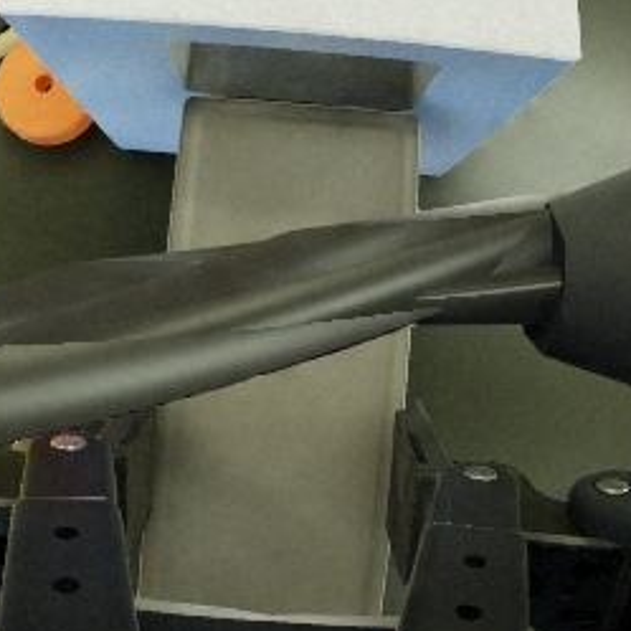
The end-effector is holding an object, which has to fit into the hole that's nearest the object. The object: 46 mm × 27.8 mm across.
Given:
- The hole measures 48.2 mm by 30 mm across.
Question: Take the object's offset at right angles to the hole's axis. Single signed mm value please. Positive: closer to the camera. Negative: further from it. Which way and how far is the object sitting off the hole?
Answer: -15.0
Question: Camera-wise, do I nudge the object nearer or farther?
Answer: nearer
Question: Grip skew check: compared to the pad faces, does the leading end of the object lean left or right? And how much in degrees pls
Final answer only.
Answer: 0 degrees
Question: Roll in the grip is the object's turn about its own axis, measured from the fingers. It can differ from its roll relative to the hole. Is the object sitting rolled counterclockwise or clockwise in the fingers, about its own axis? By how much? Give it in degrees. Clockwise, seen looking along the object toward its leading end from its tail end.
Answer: Clockwise, 2 degrees
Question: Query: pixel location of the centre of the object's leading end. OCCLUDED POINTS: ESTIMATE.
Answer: (299, 121)
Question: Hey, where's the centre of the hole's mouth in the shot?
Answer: (301, 78)
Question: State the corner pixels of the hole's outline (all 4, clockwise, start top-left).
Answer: (165, 39), (443, 63), (411, 111), (185, 91)
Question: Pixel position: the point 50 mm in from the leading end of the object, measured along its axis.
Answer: (280, 363)
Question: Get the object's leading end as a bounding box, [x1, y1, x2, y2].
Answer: [184, 92, 420, 145]
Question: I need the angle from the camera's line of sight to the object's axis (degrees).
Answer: 75 degrees
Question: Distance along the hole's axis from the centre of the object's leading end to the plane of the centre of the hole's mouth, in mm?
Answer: 4.4 mm
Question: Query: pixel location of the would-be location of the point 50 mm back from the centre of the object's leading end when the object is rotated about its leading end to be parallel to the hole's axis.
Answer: (277, 363)
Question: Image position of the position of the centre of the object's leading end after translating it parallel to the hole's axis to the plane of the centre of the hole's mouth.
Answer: (300, 101)
